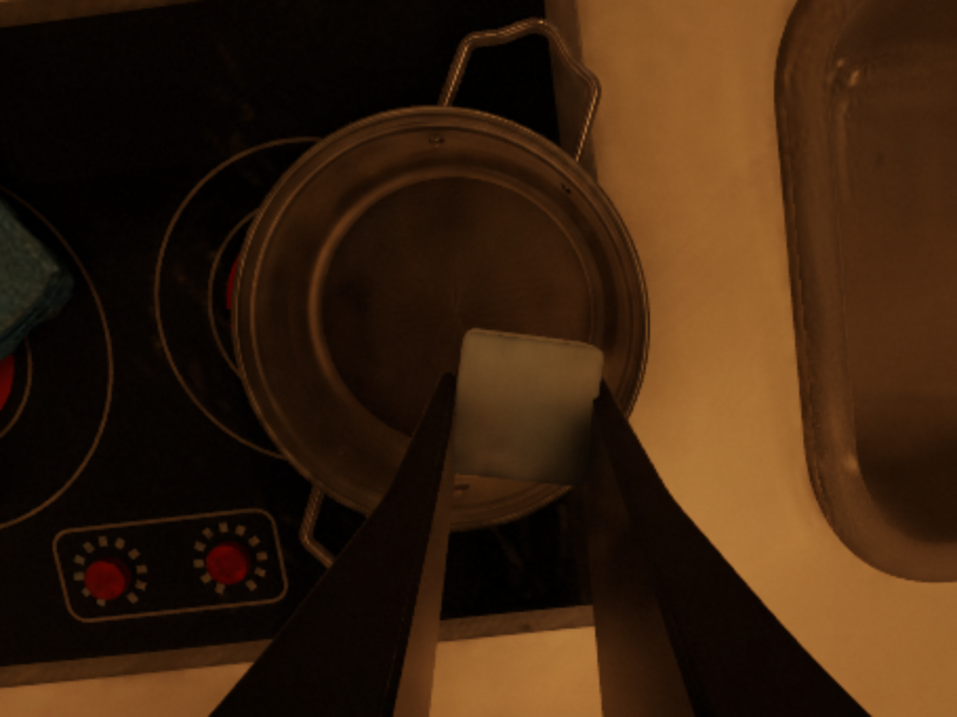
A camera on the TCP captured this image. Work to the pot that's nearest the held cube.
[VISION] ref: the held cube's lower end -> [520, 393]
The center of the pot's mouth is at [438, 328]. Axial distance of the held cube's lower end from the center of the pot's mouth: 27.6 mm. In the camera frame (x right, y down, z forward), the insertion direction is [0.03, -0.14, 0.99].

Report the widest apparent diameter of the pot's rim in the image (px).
414 px

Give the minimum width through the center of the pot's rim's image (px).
398 px

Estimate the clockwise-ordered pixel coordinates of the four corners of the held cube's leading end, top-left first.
[466, 327], [588, 342], [573, 458], [452, 445]

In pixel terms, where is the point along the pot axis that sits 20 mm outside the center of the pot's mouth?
[422, 339]

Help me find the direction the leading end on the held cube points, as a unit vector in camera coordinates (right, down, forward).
[-0.07, -0.06, 1.00]

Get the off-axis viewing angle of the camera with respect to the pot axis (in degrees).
12°

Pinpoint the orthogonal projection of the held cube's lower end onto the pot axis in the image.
[415, 345]

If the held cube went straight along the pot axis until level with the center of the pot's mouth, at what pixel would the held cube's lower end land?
[526, 368]

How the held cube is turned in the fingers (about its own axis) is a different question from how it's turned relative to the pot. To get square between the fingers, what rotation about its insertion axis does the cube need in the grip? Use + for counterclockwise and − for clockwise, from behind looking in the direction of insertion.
5°

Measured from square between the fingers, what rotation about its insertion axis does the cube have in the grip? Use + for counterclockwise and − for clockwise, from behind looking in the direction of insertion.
-5°

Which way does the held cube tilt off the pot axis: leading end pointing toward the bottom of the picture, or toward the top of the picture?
Down

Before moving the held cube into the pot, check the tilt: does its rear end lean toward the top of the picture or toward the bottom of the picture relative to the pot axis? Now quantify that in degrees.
Up, 5°

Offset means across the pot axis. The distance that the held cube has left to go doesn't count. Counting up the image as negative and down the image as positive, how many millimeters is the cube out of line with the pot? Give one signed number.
+9.7 mm

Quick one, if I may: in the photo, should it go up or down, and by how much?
Up, 9.7 mm

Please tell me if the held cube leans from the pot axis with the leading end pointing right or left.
Left

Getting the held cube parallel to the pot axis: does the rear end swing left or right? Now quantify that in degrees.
Left, 5°
